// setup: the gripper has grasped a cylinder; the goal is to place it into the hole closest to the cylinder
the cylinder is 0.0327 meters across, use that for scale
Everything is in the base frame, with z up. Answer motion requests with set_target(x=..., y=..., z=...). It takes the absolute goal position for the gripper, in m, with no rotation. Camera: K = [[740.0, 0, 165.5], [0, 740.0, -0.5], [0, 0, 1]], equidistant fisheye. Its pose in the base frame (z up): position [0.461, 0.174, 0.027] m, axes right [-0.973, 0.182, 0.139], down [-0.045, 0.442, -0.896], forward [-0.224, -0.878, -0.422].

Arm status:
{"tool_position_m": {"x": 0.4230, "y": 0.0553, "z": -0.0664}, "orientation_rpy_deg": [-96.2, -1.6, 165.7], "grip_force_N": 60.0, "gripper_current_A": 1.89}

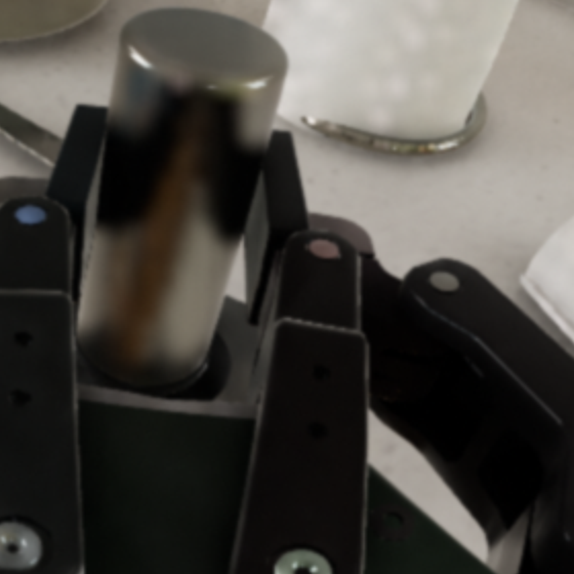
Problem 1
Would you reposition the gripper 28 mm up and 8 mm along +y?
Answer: set_target(x=0.4230, y=0.0633, z=-0.0384)
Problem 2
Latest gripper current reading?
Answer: 1.89 A
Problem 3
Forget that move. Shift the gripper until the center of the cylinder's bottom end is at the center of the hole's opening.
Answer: set_target(x=0.4175, y=0.0570, z=-0.0699)
